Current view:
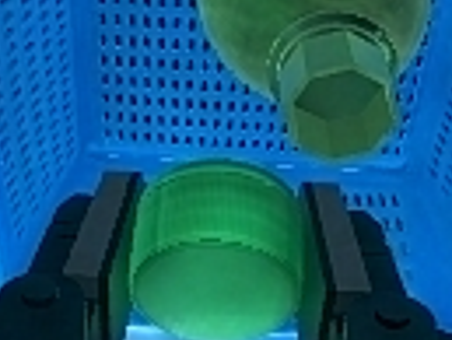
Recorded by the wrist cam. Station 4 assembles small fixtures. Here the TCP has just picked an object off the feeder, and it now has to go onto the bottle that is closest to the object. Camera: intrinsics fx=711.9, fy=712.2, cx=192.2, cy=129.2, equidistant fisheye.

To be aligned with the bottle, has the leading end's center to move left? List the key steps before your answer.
Leading end at (219, 220), bottle at (341, 115)
Gap along the axis ≈ 24.0 mm
Pushed straight on, it lands at (223, 143)
Its miss has a component of 120.6 px left
Scale that way ≈ 4.81 px/mm
Offset = 120.6 / 4.81 = 25.1 mm
Final answer: no
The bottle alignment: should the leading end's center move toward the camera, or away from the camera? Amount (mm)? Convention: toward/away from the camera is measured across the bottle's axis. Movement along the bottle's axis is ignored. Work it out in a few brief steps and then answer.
Leading end at (219, 220), bottle at (341, 115)
Gap along the axis ≈ 24.0 mm
Pushed straight on, it lands at (223, 143)
Its miss has a component of 19.6 px away from the camera
Scale that way ≈ 3.95 px/mm
Offset = 19.6 / 3.95 = 5.0 mm
Final answer: toward, 5.0 mm
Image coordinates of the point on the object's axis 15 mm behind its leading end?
(215, 283)
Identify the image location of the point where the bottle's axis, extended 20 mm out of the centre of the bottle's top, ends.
(353, 176)
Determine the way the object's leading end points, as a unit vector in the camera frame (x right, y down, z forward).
[0.07, -0.62, 0.78]
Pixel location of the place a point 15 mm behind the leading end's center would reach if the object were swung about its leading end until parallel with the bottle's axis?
(216, 280)
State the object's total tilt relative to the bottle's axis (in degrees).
3°
